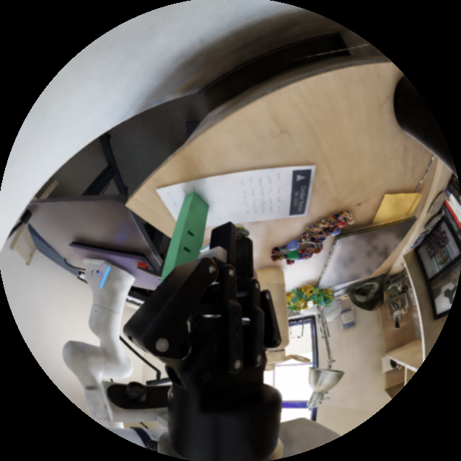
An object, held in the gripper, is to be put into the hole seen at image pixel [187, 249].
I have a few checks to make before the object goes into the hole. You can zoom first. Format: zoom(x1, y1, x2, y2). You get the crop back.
zoom(140, 200, 240, 300)
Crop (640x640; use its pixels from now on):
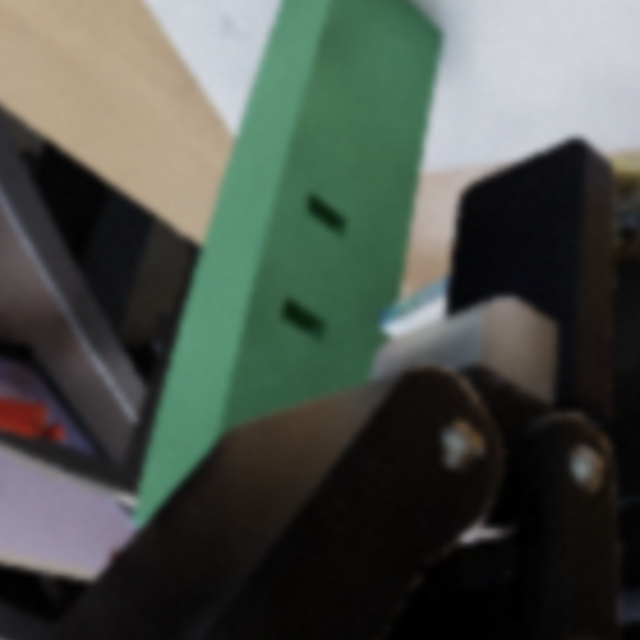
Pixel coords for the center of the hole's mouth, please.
(304, 320)
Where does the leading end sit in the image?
(397, 327)
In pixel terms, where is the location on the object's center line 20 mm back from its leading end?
(492, 279)
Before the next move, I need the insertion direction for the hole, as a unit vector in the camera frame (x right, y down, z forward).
[-0.83, 0.32, 0.45]
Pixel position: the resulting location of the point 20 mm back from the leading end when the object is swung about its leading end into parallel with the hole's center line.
(496, 293)
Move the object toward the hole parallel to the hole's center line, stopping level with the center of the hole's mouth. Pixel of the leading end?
(339, 347)
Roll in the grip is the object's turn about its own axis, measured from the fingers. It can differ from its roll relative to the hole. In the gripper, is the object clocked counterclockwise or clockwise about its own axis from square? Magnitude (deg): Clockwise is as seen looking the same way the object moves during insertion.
Can't tell exactly from this view: probably between 10.0° clockwise and 21.0° counterclockwise. A closer look or another angle would help.
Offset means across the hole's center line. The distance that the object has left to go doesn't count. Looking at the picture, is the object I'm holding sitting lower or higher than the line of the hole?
lower
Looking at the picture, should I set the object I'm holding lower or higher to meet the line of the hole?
higher
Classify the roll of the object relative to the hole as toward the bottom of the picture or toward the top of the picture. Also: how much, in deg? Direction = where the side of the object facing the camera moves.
Can't tell exactly from this view: probably between 10.0° up and 20.0° down. I'd look again from closer, or from another side.
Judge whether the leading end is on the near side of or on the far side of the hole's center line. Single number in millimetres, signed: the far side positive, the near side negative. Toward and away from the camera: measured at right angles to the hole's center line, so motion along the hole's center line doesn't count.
6
